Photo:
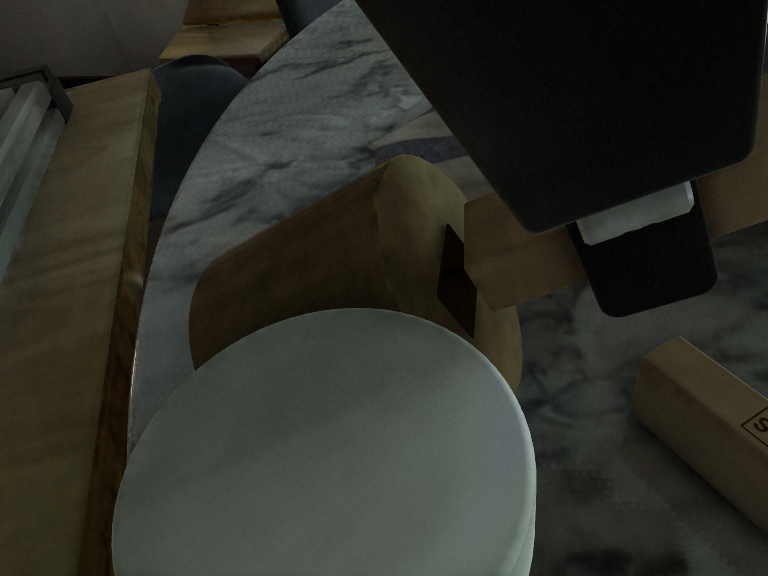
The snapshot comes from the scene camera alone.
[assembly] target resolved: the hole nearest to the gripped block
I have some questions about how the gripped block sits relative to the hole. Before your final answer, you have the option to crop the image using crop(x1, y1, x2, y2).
crop(360, 180, 600, 420)
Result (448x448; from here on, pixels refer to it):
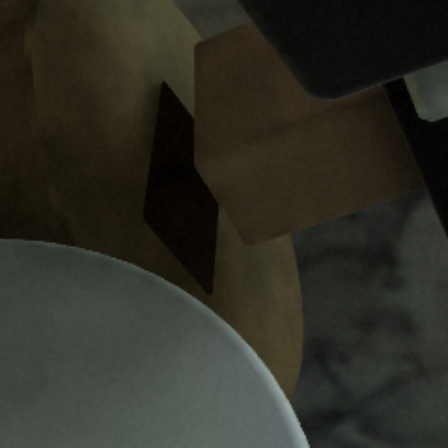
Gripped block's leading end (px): (217, 142)
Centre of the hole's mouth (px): (186, 184)
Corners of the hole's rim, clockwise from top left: (162, 77), (222, 156), (212, 299), (142, 218)
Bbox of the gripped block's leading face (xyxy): [190, 41, 246, 252]
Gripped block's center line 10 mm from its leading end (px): (295, 112)
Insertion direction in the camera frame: [-0.79, 0.33, 0.51]
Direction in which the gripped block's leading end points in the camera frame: [-0.85, 0.33, 0.41]
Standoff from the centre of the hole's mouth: 5.2 mm
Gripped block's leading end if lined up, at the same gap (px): (223, 169)
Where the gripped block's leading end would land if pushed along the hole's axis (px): (180, 157)
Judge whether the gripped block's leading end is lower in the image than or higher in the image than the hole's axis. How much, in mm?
Higher, 3.3 mm
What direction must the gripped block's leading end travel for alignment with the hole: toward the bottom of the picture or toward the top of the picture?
Down
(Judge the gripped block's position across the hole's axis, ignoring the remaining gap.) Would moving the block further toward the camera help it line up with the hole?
Yes
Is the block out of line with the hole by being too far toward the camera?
No
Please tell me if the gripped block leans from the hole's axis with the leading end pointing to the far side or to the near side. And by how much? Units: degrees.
Near side, 7°
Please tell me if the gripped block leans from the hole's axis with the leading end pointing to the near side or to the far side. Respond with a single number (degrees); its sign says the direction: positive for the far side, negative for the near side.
-7
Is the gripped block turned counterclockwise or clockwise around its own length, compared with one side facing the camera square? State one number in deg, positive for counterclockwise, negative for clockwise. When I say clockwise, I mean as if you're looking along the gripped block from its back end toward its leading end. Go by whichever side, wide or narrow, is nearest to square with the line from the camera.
35
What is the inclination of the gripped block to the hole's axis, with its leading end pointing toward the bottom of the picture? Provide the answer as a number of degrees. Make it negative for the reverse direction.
-1
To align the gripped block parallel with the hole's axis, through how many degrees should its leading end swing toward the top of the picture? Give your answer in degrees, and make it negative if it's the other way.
-1
